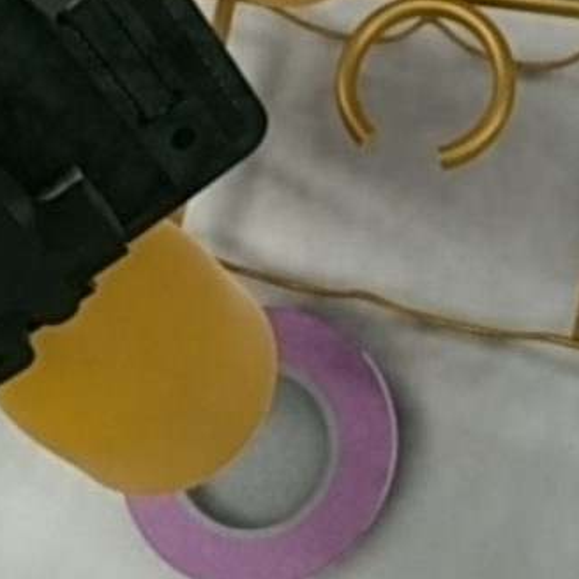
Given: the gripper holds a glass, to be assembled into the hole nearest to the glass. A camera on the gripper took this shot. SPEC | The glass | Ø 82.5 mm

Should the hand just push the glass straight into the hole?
No. Swing the glass's back end 3.6 degrees right and 16.1 degrees down in the image, pivoting on its leading end. Shift the glass 0.0103 m left and 0.0266 m down in the image. Then guide it straight in.
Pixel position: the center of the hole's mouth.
(250,449)
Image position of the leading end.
(162,379)
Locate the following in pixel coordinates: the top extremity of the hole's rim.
(243,370)
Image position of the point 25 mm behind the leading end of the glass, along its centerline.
(132,354)
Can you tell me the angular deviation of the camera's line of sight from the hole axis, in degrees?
13.2
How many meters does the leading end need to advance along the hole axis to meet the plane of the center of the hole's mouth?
Hard to tell when looking along the axis: roughly 0.1550 to 0.2020 m. A look from the side would help.
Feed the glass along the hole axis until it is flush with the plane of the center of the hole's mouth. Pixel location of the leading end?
(265,395)
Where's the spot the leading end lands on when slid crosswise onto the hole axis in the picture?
(140,459)
